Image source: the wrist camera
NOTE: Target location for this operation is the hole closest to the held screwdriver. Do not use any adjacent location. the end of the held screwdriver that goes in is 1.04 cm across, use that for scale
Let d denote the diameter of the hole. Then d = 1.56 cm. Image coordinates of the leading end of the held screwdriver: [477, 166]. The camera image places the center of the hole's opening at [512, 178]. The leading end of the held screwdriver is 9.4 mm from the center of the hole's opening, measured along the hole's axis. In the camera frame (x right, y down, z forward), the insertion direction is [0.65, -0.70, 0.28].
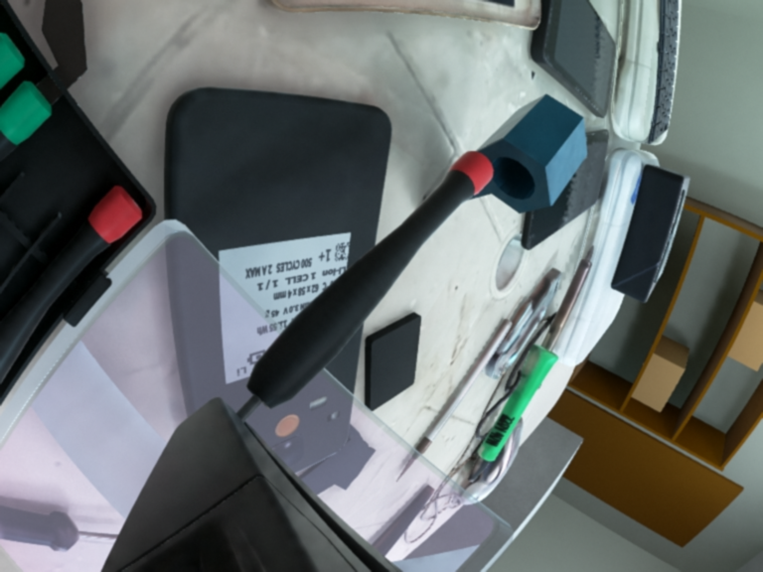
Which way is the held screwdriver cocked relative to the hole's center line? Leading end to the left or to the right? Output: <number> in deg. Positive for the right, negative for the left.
-1
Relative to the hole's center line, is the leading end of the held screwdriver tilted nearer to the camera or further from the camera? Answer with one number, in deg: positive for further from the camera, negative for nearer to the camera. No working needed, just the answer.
12
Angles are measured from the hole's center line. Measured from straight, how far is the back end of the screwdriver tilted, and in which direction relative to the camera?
12°, toward the camera
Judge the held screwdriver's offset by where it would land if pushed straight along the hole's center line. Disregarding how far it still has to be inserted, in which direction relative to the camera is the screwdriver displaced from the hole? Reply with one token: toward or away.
toward
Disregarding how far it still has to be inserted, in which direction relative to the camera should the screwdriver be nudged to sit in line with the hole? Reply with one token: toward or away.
away
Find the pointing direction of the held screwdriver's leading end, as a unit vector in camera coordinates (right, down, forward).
[0.59, -0.65, 0.47]
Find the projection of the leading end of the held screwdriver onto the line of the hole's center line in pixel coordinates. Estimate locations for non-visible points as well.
[496, 196]
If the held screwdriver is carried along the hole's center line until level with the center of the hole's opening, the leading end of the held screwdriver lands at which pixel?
[494, 148]
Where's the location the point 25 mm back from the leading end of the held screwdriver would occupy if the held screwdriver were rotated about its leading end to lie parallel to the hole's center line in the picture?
[423, 222]
